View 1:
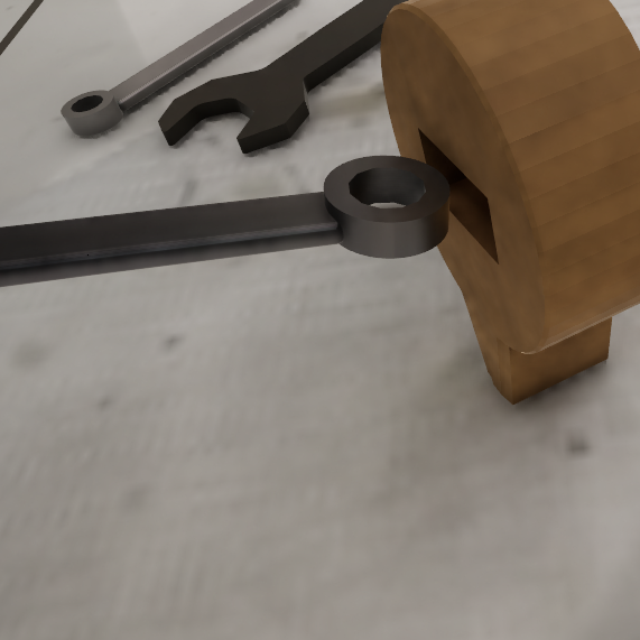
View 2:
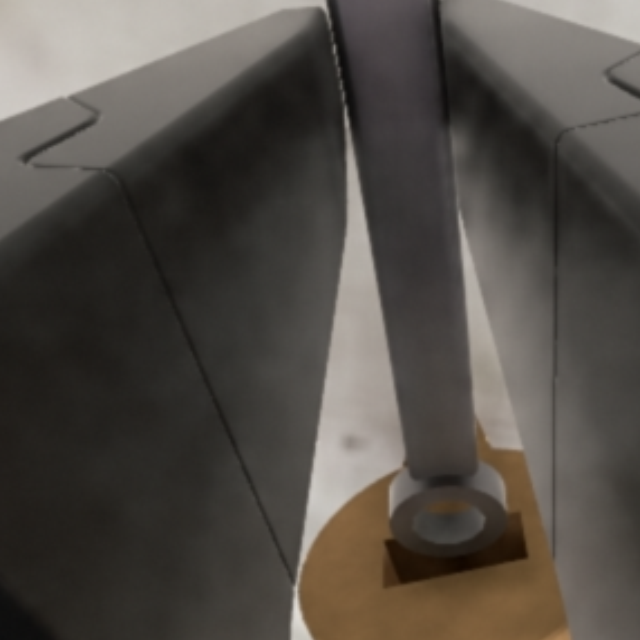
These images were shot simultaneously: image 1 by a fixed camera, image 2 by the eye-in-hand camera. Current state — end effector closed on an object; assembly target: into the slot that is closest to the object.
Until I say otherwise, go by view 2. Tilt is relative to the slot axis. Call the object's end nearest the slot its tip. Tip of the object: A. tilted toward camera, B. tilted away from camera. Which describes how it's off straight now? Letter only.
B

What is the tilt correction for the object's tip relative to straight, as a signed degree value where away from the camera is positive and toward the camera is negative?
-13°

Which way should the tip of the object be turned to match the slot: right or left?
Right

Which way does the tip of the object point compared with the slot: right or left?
Left

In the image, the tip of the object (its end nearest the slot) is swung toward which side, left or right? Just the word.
left

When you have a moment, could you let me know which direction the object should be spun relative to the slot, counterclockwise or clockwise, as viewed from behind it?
Counterclockwise

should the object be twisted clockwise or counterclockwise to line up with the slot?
counterclockwise

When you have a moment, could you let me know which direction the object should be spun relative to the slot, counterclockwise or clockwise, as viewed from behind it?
Counterclockwise
